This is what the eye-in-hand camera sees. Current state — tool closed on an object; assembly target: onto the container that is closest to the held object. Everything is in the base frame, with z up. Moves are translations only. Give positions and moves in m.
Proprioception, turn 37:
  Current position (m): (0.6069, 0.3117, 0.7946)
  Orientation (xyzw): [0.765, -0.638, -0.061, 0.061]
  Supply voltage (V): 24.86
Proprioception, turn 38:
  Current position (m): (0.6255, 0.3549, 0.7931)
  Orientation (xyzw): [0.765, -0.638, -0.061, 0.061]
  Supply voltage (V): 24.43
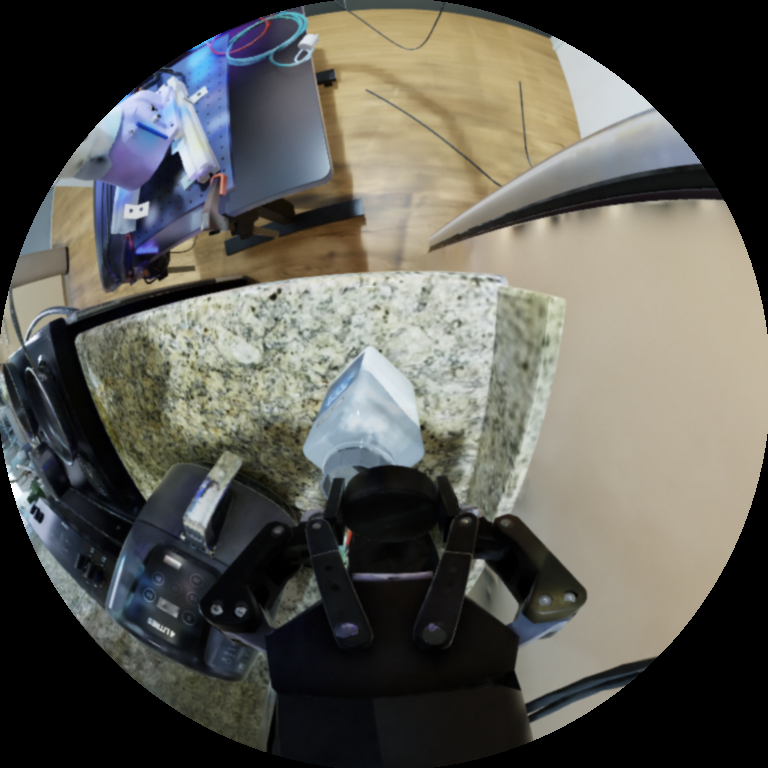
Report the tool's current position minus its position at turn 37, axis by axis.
(0.0186, 0.0432, -0.0015)
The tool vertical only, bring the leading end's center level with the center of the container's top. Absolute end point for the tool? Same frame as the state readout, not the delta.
(0.6255, 0.3549, 0.7809)
